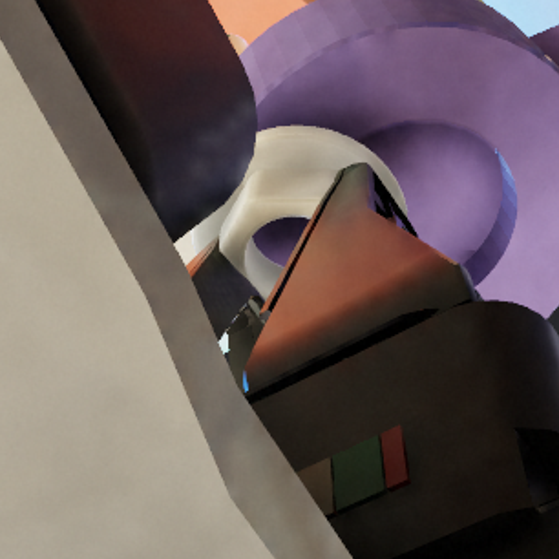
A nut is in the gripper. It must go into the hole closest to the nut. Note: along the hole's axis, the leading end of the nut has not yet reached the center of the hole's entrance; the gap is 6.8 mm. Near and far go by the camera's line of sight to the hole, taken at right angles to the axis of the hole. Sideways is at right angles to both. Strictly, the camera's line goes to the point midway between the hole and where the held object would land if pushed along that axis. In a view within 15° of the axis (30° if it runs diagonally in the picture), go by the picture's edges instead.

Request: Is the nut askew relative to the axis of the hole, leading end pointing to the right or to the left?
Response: Right

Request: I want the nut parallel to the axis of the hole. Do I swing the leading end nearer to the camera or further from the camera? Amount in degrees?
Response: 6° nearer

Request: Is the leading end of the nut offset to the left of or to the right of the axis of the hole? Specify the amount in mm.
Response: 16 mm left

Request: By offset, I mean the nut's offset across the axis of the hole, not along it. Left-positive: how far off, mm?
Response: 16 mm

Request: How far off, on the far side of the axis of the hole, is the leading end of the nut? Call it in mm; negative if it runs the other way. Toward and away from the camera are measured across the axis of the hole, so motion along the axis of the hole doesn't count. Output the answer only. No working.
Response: -12

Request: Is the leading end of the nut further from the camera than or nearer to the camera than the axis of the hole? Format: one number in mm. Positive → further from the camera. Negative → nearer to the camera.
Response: -12

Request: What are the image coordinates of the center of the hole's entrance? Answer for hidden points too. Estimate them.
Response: x=409, y=222

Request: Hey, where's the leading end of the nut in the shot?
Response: x=299, y=223

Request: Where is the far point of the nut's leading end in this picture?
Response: x=337, y=310

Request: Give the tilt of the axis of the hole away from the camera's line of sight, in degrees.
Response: 32

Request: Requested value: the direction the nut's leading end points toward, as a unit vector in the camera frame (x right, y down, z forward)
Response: [0.05, -0.45, 0.89]

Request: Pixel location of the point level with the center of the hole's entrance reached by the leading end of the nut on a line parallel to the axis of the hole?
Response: x=292, y=202

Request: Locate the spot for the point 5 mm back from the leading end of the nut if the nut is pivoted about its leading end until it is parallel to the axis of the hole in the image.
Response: x=305, y=239
